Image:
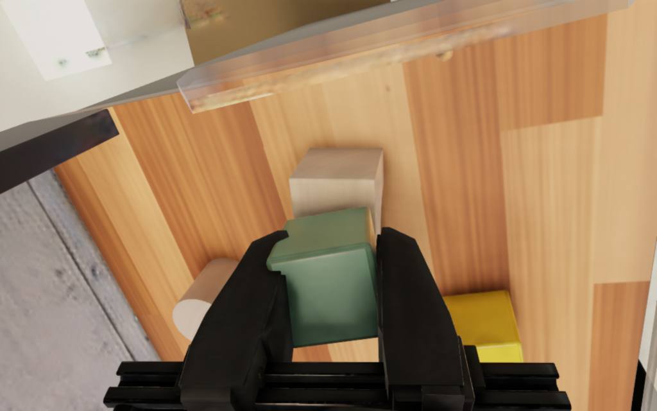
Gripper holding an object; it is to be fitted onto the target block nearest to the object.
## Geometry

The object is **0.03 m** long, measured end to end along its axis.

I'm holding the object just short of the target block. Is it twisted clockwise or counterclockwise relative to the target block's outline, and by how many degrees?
Counterclockwise, 9 degrees.

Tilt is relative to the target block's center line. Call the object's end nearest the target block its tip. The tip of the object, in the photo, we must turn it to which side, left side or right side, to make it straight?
right

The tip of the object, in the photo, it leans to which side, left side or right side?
left

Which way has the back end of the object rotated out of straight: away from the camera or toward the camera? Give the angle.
Toward the camera, 11°

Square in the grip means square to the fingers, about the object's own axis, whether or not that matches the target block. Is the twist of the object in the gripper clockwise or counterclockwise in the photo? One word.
counterclockwise

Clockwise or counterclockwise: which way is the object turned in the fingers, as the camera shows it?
counterclockwise

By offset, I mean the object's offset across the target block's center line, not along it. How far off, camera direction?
8.3 mm too close to the camera.

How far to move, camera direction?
8.3 mm away from the camera.
